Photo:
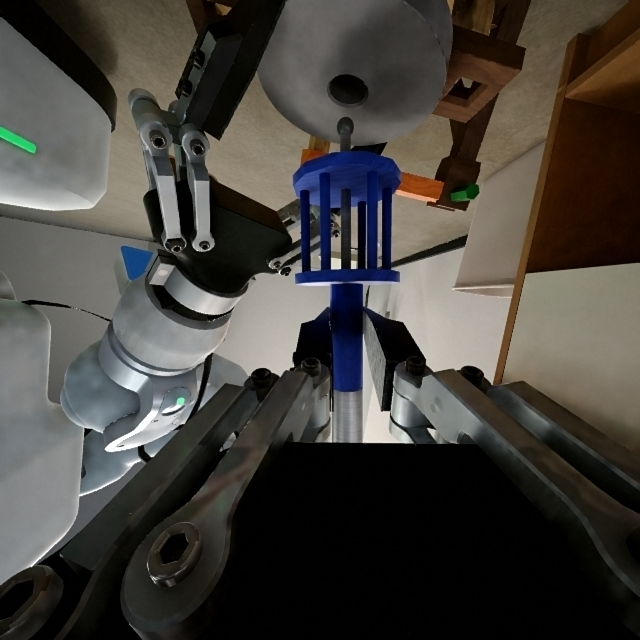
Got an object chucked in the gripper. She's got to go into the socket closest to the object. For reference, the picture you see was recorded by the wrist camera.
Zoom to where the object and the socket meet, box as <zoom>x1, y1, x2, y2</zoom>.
<zoom>270, 30, 430, 190</zoom>
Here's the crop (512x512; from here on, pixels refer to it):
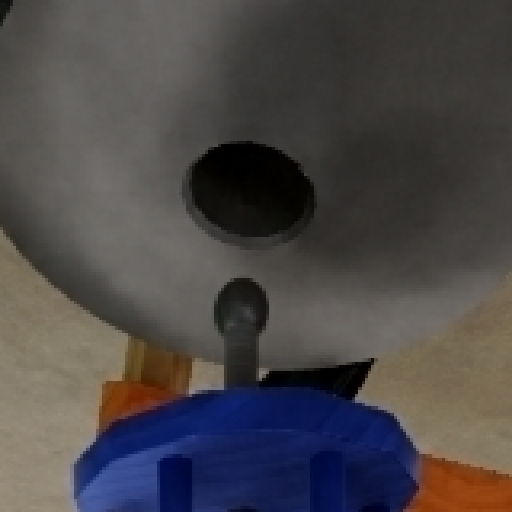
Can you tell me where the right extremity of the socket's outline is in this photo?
[310, 210]
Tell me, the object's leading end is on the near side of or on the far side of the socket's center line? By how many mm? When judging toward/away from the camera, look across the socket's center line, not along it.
4.1 mm to the far side
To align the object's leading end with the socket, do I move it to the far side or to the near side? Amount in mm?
4.1 mm to the near side
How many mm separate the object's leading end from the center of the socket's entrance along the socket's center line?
8.2 mm
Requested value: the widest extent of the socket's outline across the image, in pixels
125
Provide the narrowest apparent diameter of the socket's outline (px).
98
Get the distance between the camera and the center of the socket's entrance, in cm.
15.4 cm
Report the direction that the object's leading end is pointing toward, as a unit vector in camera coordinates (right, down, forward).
[-0.02, -1.00, -0.10]
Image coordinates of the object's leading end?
[240, 282]
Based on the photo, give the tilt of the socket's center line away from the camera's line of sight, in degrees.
54
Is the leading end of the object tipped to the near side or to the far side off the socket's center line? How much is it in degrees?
0°
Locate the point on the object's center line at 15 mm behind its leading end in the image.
[241, 392]
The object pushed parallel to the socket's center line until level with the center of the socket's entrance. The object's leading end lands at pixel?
[250, 222]
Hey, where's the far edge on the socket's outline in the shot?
[241, 245]
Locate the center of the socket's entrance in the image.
[248, 199]
